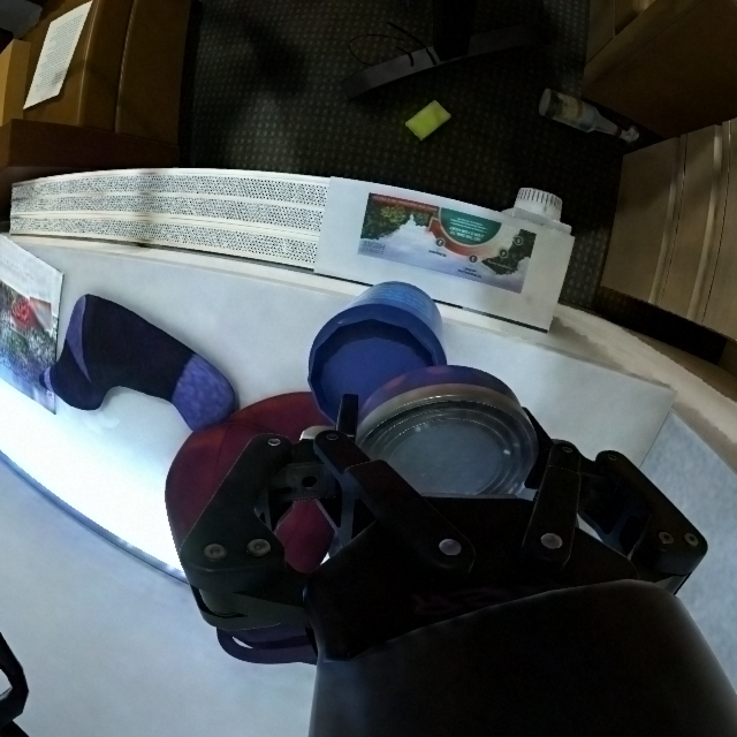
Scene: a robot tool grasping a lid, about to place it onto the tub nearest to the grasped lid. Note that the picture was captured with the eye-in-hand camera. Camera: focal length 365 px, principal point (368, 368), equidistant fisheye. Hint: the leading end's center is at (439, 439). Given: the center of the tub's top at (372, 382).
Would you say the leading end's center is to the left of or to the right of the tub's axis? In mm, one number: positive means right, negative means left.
34
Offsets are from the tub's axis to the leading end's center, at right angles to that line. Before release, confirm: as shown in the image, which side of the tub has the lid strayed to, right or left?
Right
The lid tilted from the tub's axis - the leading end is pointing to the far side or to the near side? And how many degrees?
11° to the near side
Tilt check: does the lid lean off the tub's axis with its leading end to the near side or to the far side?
Near side
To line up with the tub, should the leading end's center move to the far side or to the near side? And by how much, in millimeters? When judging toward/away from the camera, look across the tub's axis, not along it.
8 mm to the near side
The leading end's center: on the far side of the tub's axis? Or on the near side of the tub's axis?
Far side
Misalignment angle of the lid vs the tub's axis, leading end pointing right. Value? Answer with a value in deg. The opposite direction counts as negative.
-8
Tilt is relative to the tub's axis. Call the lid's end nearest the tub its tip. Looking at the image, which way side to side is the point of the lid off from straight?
Left
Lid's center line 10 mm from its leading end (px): (442, 456)
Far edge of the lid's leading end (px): (422, 492)
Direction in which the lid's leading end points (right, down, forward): [0.05, -0.53, 0.85]
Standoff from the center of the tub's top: 28 mm
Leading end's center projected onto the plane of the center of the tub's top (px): (439, 408)
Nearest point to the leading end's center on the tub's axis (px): (361, 409)
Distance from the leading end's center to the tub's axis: 35 mm
